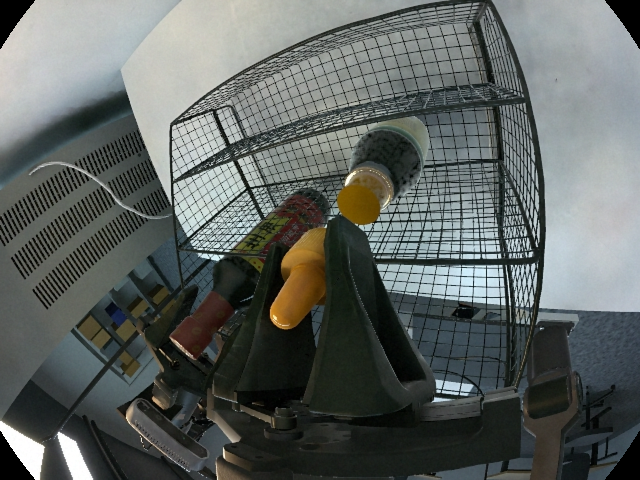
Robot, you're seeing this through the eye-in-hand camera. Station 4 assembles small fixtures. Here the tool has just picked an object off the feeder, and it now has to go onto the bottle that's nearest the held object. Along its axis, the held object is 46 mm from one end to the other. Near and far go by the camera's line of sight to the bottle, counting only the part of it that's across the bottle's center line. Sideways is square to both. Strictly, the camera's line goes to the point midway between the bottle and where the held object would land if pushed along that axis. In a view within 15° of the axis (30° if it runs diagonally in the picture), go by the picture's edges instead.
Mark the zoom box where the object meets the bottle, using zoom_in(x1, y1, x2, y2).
zoom_in(230, 140, 460, 370)
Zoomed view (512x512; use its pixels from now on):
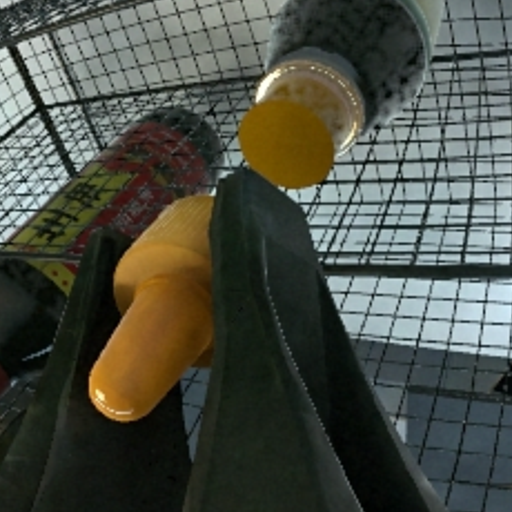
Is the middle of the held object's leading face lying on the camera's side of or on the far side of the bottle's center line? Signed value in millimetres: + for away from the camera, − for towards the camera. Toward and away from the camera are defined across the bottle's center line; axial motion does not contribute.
10.2
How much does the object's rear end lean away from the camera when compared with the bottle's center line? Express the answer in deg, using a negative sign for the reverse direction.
-10
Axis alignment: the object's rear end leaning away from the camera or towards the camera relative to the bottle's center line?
towards
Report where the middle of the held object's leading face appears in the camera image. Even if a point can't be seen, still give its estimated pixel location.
(217, 258)
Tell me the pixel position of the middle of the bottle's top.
(285, 146)
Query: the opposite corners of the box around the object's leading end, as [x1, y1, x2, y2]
[153, 193, 286, 317]
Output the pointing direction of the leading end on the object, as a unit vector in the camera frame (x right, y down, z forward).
[0.39, -0.46, 0.80]
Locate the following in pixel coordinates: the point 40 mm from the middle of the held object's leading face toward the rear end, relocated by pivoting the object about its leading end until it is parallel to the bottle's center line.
(120, 401)
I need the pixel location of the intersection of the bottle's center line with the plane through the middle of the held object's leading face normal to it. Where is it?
(230, 227)
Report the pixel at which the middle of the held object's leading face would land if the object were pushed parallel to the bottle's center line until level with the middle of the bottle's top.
(272, 176)
